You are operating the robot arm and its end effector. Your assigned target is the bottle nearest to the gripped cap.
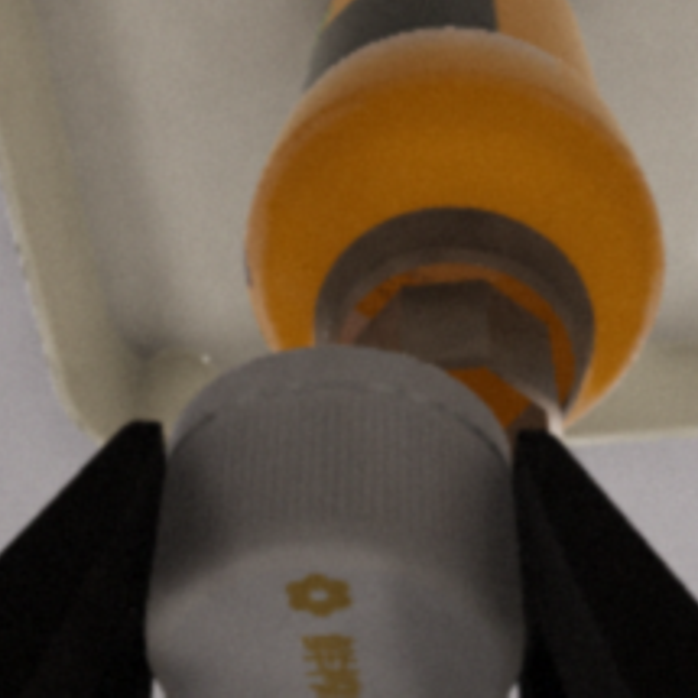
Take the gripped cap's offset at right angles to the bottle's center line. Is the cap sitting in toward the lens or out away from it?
in
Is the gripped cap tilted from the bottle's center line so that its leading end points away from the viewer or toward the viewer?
toward
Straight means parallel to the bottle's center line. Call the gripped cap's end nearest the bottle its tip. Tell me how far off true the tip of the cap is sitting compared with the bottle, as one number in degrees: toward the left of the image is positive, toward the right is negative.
3°
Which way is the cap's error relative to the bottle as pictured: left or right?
Left
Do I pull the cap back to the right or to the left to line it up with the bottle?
right
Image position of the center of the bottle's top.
(455, 451)
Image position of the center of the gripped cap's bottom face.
(338, 465)
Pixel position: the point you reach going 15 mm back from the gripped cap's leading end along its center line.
(334, 620)
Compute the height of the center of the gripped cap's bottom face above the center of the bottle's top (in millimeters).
24.0 mm
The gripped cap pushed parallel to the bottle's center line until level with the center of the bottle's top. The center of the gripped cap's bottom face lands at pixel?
(354, 318)
